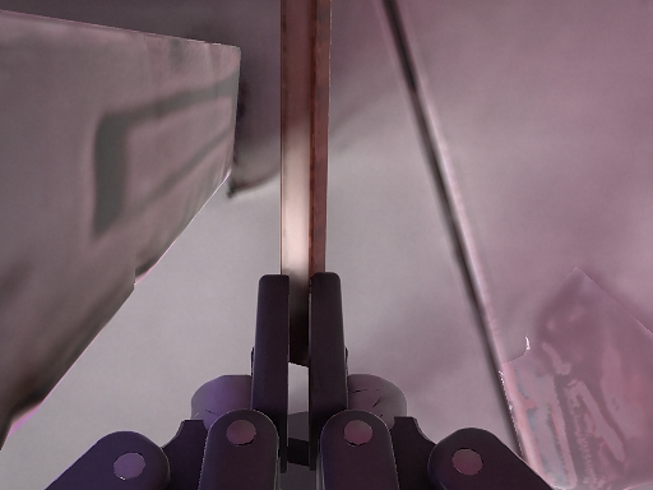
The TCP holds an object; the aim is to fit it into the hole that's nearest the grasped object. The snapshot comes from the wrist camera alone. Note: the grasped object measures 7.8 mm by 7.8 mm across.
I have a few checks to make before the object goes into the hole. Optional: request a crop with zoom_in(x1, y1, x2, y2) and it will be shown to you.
zoom_in(80, 140, 430, 490)
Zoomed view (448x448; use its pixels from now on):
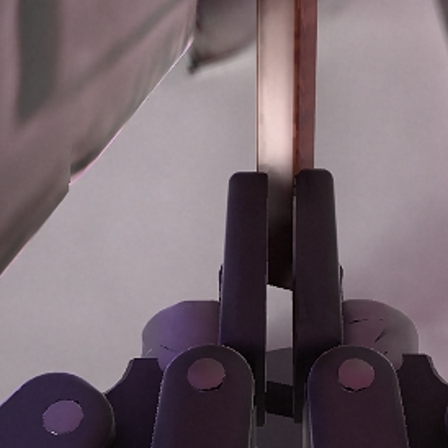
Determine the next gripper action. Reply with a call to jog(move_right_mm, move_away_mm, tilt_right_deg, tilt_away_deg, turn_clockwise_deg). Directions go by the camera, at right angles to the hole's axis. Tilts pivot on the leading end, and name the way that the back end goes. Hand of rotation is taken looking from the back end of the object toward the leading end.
jog(6.1, 3.7, 13, -8, -22)
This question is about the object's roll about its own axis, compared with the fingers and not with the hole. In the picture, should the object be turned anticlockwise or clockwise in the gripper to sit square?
anticlockwise
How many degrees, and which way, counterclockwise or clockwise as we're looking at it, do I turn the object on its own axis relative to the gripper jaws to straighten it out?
27 degrees counterclockwise
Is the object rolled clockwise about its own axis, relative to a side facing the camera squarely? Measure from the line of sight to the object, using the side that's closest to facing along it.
yes
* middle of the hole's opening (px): [284, 399]
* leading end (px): [284, 278]
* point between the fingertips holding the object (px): [279, 210]
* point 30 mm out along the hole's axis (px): [317, 286]
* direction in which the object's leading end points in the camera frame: [-0.02, 0.93, 0.36]
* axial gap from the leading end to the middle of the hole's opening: 32.7 mm
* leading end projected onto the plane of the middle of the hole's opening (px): [250, 404]
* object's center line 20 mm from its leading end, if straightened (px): [308, 188]
